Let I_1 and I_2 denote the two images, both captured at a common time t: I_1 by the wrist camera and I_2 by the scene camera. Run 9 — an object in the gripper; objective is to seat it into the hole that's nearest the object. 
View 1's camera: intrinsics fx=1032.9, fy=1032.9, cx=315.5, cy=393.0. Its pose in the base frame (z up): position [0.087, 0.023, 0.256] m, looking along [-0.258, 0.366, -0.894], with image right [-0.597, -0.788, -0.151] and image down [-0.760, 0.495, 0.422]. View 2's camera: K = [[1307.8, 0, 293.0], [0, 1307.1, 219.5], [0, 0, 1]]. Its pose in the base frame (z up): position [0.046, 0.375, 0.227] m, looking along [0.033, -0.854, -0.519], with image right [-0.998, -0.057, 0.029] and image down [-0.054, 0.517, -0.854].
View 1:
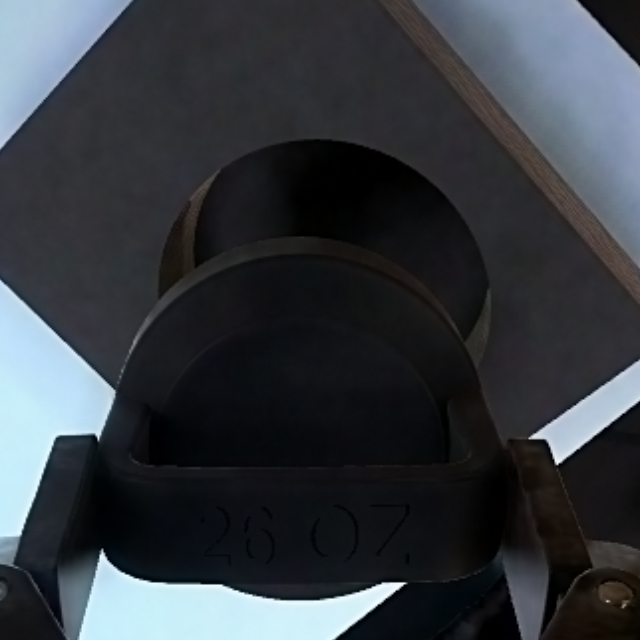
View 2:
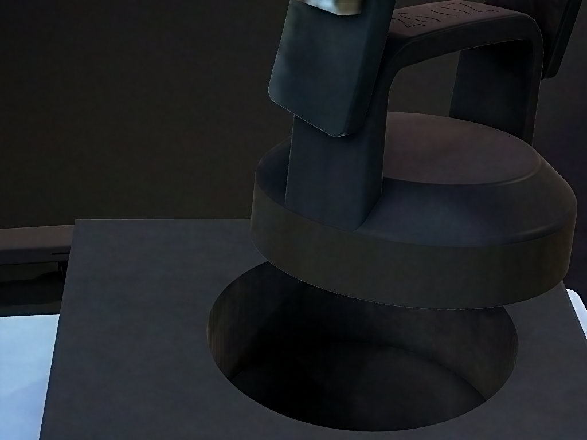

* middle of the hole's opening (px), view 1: [320, 308]
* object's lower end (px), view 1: [299, 410]
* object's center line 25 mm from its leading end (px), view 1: [300, 458]
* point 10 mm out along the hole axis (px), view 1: [314, 324]
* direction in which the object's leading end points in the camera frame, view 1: [-0.02, -0.35, 0.94]
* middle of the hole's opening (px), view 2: [362, 329]
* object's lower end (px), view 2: [408, 243]
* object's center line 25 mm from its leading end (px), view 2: [419, 144]
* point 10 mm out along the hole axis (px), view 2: [364, 297]
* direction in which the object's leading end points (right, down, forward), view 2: [-0.08, 0.93, 0.35]
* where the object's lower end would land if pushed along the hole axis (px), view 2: [398, 348]
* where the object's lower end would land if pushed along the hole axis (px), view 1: [320, 354]
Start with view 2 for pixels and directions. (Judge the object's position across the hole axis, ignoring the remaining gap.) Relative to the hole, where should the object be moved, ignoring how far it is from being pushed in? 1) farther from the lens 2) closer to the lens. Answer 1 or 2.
1
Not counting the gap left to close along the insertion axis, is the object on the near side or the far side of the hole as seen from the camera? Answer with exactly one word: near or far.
near
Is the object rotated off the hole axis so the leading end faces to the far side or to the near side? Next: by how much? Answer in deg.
11 degrees to the near side
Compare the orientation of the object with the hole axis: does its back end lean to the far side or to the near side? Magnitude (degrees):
11 degrees to the far side
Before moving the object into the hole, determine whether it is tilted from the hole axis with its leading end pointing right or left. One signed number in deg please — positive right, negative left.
-2
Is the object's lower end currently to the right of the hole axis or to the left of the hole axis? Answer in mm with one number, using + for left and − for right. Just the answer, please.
-9.7
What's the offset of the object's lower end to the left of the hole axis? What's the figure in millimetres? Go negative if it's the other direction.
-9.7
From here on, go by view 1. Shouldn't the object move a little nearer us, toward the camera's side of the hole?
Yes
